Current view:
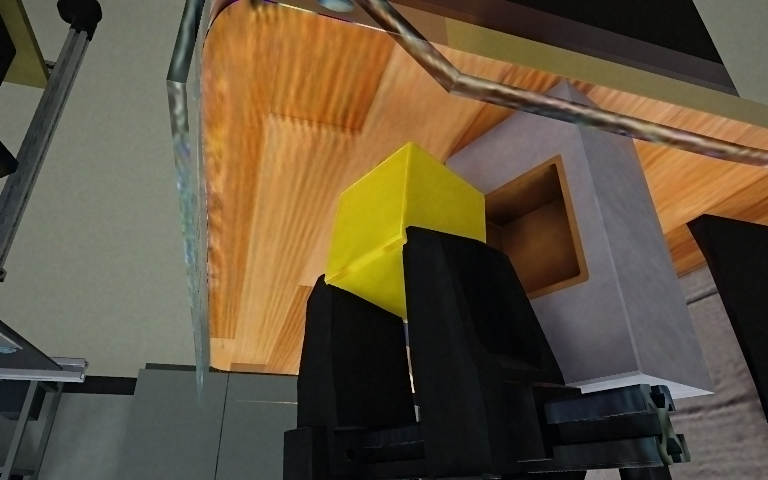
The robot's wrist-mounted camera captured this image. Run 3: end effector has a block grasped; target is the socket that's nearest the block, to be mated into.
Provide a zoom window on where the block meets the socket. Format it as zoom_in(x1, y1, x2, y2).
zoom_in(370, 130, 680, 440)
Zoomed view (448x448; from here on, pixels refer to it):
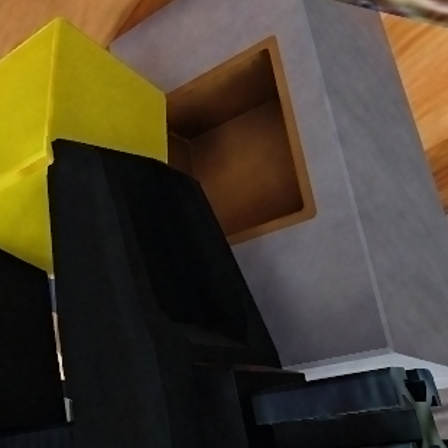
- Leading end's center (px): (108, 187)
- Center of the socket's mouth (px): (210, 157)
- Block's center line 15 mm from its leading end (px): (50, 153)
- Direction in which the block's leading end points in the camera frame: [0.76, 0.43, 0.49]
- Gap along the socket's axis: 15.3 mm
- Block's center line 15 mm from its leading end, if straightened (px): (48, 165)
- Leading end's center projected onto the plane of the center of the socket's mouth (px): (162, 207)
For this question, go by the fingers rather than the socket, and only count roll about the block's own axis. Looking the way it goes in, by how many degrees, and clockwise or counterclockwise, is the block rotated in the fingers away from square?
It's rotated 1.6° counterclockwise away from square.
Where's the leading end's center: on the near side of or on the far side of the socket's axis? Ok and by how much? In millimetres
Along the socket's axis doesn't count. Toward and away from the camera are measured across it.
6.3 mm to the far side
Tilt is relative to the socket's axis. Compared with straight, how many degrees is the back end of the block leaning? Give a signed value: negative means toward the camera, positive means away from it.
+5.0°
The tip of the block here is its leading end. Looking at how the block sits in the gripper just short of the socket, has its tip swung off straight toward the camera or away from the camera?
Its tip has swung 5.0° toward the camera.
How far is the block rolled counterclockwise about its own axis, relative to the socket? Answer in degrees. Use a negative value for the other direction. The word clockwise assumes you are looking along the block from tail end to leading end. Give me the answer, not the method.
1.7
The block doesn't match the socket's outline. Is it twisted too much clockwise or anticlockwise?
anticlockwise
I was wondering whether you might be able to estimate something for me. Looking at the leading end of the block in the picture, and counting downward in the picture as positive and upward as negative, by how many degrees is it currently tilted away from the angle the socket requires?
+8.0°
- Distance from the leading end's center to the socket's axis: 14.1 mm
